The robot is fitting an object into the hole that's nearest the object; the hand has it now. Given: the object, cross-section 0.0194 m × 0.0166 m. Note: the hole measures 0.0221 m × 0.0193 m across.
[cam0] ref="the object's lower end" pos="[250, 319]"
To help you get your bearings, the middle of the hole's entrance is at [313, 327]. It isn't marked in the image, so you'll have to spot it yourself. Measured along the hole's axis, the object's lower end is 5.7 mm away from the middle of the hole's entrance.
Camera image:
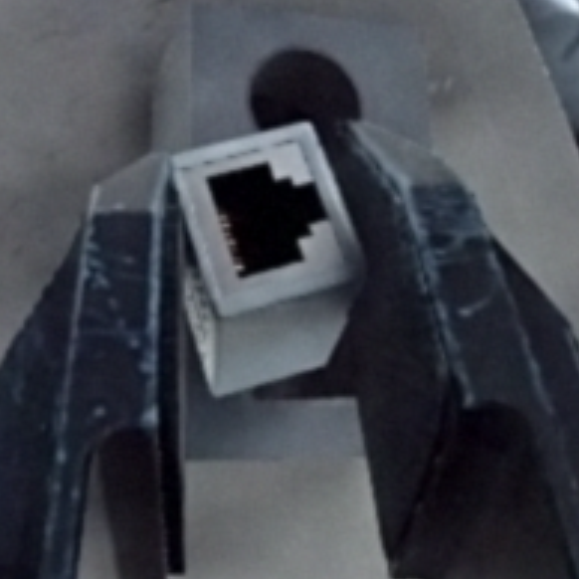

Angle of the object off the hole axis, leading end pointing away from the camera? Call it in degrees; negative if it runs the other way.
9

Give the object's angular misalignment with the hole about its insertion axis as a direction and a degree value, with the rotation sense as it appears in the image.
anticlockwise 15 deg

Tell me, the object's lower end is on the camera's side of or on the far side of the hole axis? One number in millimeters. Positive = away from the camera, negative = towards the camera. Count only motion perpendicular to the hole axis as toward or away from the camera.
-11.0

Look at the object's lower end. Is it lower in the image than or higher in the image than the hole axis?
Higher

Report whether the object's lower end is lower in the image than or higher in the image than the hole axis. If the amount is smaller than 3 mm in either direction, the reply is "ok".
Higher

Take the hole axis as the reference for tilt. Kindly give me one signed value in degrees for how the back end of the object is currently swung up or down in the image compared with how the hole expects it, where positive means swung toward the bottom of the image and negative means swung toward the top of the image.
-16°

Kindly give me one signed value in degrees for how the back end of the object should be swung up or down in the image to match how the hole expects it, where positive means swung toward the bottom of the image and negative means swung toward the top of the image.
+16°

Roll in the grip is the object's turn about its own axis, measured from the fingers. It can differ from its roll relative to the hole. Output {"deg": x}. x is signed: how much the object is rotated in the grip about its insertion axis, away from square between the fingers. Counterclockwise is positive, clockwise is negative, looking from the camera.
{"deg": 15}

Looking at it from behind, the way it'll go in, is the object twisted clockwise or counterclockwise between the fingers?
counterclockwise
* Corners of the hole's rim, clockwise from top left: [251, 254], [368, 257], [372, 397], [252, 400]
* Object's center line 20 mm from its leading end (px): [258, 266]
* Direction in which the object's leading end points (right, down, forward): [0.01, 0.55, 0.84]
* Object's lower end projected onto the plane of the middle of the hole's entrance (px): [239, 322]
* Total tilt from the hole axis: 18°
